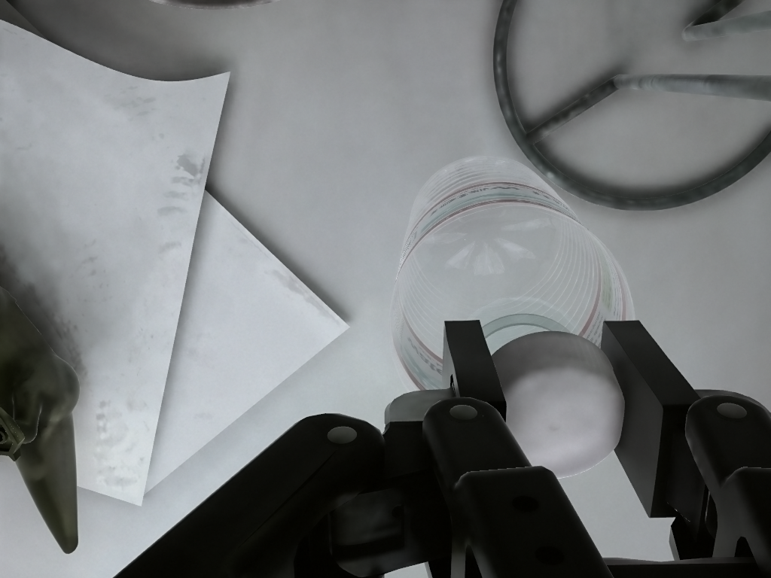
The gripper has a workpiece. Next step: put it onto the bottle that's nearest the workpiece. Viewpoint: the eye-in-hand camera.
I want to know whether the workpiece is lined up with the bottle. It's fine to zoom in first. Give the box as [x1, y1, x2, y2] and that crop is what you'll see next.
[430, 250, 680, 500]
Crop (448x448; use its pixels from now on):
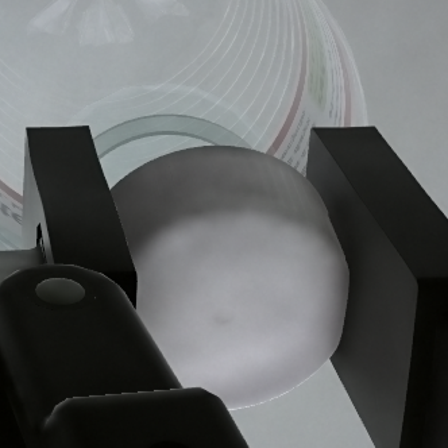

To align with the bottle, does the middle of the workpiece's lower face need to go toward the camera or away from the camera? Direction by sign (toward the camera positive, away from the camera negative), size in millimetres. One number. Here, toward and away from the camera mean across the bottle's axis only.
-2.1

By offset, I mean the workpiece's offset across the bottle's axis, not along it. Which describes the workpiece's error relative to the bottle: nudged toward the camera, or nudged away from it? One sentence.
It's nudged toward the camera.

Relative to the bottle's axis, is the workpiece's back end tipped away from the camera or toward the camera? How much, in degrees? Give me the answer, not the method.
away, 14°

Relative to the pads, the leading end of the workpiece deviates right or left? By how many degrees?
0°
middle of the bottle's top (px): (166, 230)
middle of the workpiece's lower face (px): (205, 253)
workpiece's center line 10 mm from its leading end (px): (222, 309)
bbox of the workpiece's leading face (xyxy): [80, 145, 332, 352]
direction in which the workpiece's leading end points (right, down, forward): [-0.01, -0.47, 0.88]
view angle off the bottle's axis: 22°
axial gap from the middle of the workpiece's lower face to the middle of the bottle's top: 14.5 mm
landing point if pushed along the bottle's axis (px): (190, 206)
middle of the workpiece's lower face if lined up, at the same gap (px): (179, 278)
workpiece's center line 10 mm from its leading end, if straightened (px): (217, 290)
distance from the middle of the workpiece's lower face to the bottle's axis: 4.1 mm
